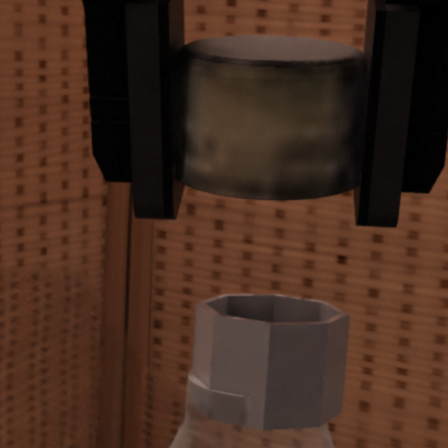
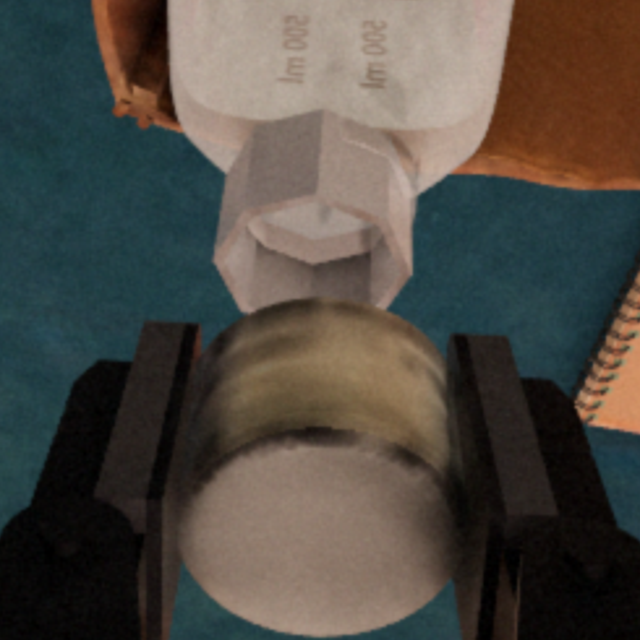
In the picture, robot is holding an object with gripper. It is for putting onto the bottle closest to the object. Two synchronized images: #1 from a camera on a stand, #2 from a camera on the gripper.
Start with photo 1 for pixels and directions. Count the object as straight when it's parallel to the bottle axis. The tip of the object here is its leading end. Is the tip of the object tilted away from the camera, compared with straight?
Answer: Yes
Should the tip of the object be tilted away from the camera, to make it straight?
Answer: No
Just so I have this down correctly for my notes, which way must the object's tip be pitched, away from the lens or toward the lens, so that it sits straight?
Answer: Toward
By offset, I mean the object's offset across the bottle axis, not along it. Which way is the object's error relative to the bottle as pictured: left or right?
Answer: Left
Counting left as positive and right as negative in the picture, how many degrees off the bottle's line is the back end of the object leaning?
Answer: 2°
